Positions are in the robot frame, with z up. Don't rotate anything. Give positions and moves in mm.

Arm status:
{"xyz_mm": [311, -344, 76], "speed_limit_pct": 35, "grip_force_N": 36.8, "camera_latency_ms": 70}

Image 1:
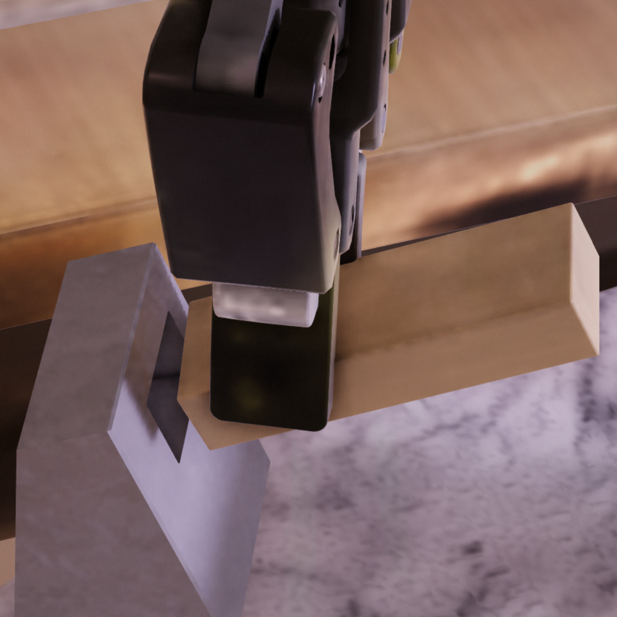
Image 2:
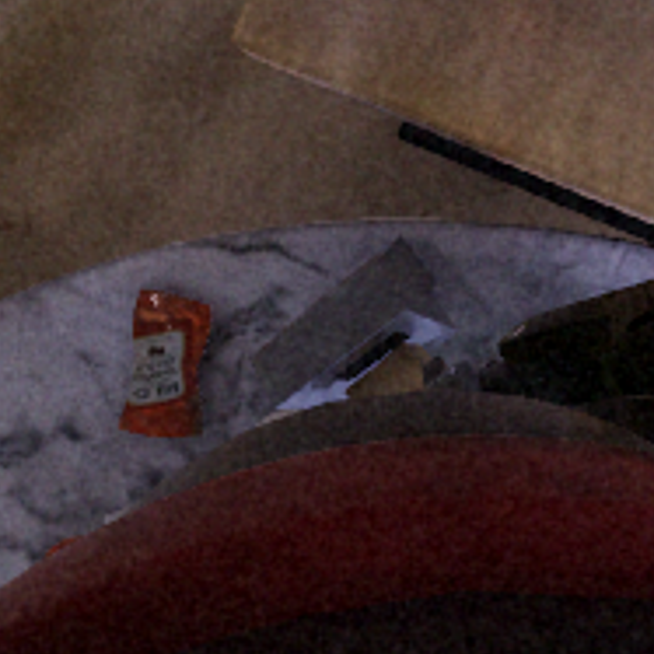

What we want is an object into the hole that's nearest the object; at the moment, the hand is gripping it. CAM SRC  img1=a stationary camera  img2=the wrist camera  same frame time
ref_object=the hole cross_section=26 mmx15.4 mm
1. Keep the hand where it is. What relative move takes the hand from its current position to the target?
[0, 0, 0]
